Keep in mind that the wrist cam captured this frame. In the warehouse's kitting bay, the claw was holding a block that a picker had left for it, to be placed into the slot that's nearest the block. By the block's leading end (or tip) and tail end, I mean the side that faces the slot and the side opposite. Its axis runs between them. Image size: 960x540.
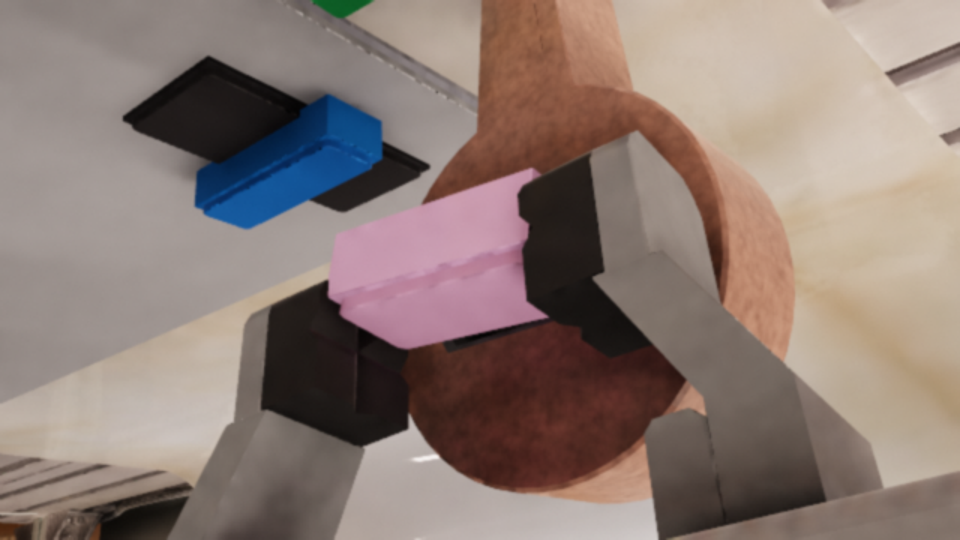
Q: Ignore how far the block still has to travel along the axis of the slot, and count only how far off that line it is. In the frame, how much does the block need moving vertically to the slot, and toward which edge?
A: 4.0 mm, toward the top edge
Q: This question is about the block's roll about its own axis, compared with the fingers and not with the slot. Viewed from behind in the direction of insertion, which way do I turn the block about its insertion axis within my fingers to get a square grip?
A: Anticlockwise
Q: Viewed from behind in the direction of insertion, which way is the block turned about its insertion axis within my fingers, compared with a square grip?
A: Clockwise
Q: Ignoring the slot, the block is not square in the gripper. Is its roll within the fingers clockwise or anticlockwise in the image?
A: Clockwise
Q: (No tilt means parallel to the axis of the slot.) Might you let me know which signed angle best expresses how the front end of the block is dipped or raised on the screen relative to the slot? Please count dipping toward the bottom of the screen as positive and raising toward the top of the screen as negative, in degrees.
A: +10°
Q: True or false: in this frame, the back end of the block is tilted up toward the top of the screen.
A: True
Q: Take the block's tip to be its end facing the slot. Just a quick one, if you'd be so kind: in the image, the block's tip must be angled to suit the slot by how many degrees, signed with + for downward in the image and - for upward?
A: -10°
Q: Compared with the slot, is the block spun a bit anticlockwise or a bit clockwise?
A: clockwise
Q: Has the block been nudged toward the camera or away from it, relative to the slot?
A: Toward it
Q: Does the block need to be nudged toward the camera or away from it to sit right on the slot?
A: Away from it
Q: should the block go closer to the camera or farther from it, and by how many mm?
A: farther from the camera, 3.0 mm
